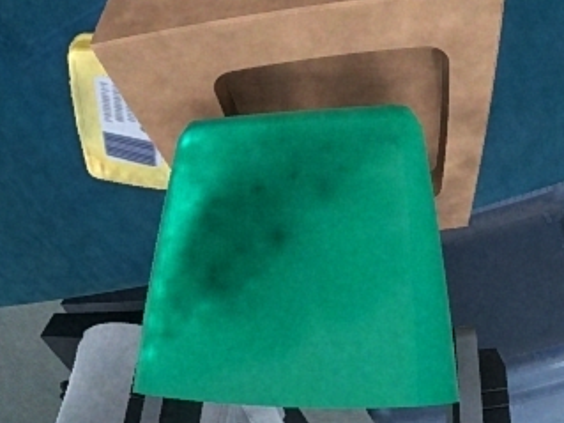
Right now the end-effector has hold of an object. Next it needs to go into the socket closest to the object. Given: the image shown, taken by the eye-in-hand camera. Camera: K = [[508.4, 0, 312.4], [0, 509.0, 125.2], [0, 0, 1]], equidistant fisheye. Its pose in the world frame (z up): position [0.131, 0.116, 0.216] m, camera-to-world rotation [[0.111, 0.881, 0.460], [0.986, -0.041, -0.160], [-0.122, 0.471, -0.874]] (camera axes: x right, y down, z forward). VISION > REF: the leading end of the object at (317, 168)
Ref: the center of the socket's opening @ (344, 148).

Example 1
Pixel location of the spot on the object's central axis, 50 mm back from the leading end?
(314, 343)
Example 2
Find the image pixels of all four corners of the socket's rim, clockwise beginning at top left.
(203, 73), (452, 41), (441, 199), (273, 217)
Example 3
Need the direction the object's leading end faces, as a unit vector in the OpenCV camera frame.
[0.01, -0.87, 0.49]
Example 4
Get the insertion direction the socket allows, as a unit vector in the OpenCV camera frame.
[-0.01, -0.79, 0.62]
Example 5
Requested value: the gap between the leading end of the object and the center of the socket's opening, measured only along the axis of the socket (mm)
6.7 mm
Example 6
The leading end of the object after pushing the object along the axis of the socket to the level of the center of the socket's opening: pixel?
(316, 150)
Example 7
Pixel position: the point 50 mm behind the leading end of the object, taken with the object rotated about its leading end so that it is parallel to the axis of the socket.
(321, 338)
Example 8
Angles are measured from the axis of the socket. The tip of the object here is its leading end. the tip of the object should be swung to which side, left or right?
left
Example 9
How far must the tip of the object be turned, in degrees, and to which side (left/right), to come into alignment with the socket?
2 degrees, left
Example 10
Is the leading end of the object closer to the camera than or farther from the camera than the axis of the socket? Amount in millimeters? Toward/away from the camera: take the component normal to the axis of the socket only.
Farther, 0.2 mm
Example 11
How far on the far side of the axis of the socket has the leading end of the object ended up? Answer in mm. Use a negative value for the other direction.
0.2
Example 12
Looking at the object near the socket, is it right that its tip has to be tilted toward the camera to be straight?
No
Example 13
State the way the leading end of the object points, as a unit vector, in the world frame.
[-0.54, -0.03, -0.84]
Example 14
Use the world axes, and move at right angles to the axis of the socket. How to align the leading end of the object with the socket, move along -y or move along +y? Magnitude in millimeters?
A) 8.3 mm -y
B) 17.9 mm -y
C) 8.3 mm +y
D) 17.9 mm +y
C
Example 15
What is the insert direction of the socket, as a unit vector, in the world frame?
[-0.41, -0.08, -0.91]
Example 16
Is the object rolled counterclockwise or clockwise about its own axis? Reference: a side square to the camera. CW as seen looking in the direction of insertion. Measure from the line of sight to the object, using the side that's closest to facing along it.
Counterclockwise
